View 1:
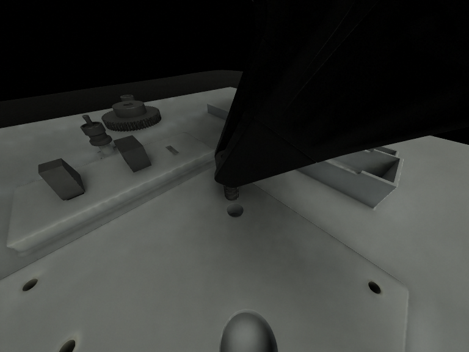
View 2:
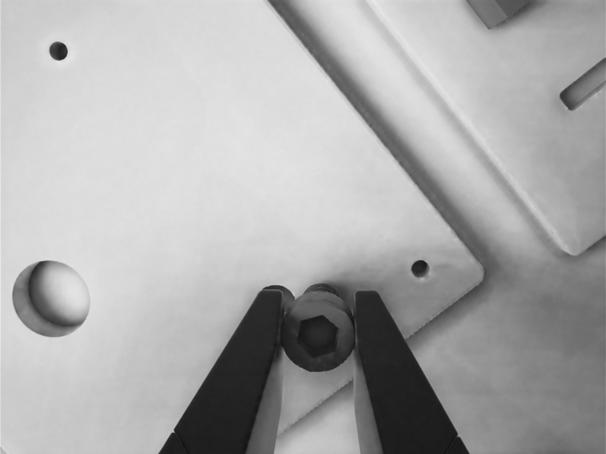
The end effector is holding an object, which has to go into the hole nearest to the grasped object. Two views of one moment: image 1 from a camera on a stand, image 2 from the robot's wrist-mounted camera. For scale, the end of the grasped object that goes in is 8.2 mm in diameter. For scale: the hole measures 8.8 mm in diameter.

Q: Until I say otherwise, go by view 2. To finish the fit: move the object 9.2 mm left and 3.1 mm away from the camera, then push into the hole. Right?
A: No. Tilt the object's tail end 3.6° away from the camera, pivoting on its leading end. Then make that move, and slide it straight in.
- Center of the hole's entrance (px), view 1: (235, 209)
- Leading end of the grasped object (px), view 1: (231, 195)
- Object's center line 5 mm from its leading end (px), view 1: (231, 189)
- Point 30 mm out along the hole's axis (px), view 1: (236, 166)
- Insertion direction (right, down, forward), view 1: [-0.02, 0.74, 0.67]
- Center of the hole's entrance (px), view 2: (275, 305)
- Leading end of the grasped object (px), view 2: (320, 301)
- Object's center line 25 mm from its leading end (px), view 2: (318, 331)
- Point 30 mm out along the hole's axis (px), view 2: (259, 354)
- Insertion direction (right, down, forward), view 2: [0.05, -0.16, 0.99]
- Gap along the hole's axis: 0.5 mm
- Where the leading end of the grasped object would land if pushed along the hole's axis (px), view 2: (320, 301)
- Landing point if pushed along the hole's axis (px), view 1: (231, 196)
